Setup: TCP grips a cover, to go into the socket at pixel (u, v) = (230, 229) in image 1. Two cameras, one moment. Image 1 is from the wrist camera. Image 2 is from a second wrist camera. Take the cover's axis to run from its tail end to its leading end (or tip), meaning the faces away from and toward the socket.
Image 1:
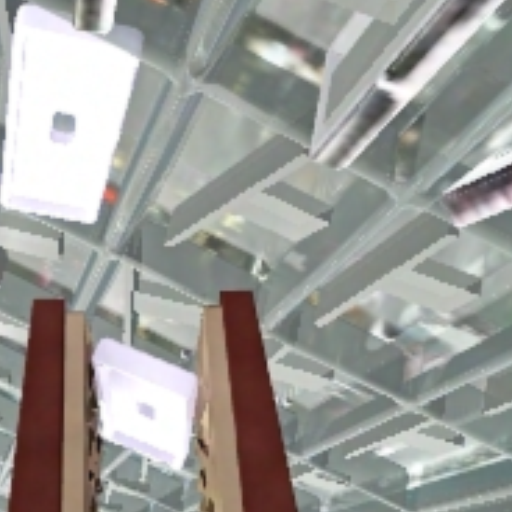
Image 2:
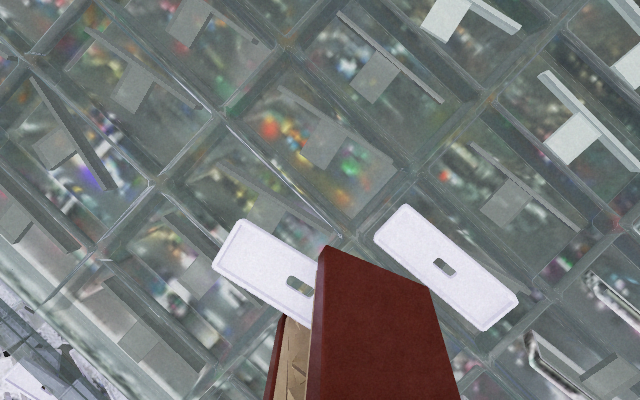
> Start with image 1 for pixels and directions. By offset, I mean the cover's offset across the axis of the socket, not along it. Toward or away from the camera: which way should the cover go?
Toward the camera
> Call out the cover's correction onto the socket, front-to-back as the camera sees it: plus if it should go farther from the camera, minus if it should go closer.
-24.6 mm
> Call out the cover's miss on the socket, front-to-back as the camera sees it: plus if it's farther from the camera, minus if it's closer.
+24.6 mm
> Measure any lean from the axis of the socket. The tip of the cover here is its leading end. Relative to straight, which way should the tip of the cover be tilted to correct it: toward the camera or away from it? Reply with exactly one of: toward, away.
away
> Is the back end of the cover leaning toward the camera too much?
No
